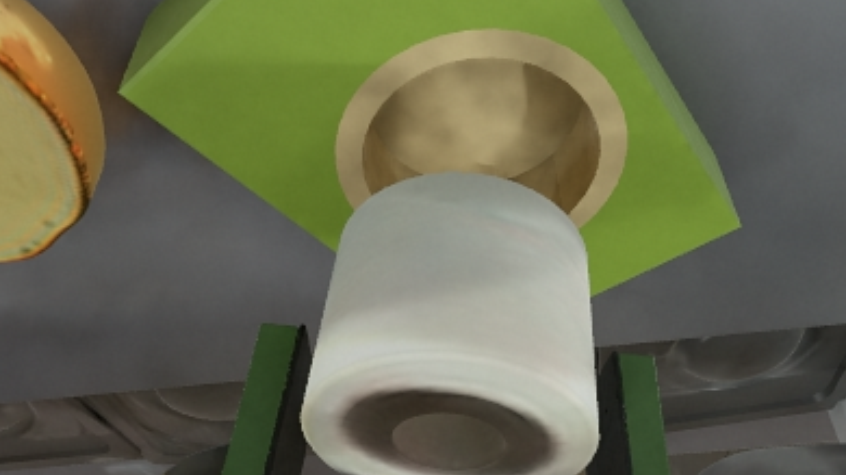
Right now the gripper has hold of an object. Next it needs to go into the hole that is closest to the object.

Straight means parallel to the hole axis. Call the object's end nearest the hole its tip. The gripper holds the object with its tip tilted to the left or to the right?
The tip is tilted to the right.
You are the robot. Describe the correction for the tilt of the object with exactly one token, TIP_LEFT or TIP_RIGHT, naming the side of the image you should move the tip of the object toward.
TIP_LEFT
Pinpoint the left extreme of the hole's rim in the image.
(363, 174)
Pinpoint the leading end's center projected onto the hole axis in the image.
(489, 269)
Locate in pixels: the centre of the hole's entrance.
(481, 165)
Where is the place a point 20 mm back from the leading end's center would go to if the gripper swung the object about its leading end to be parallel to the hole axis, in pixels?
(465, 337)
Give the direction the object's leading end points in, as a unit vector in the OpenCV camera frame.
[0.07, -0.80, 0.60]
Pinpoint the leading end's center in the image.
(462, 268)
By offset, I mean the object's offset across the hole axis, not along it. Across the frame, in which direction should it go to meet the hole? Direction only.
right
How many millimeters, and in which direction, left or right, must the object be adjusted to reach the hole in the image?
6 mm, right
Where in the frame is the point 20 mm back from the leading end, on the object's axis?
(456, 335)
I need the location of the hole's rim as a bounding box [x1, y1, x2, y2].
[362, 58, 599, 247]
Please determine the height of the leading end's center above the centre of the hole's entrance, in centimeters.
3.6
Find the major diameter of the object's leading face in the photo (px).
248
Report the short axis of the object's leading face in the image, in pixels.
174
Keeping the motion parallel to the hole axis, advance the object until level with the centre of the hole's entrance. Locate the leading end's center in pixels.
(456, 164)
